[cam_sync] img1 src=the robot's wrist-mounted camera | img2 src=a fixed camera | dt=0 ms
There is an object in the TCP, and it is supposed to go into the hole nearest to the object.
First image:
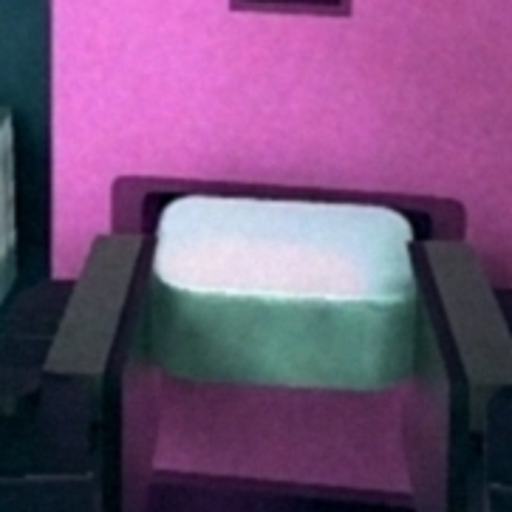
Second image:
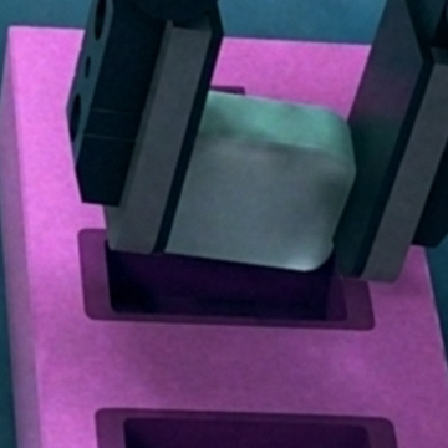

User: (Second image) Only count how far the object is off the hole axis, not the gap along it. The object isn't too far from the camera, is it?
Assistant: Yes, it is.
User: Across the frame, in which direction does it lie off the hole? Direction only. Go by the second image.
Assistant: left
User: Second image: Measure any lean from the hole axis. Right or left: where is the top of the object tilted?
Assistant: right
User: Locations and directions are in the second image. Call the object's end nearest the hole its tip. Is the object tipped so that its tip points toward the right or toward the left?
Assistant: Its tip points toward the left.
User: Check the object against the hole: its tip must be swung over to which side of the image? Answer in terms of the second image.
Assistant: Right
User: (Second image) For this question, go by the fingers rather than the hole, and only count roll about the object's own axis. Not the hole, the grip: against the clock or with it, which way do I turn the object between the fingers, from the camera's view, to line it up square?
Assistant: against
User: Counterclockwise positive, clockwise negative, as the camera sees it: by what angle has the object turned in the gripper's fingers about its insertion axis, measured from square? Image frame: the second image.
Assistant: -2°
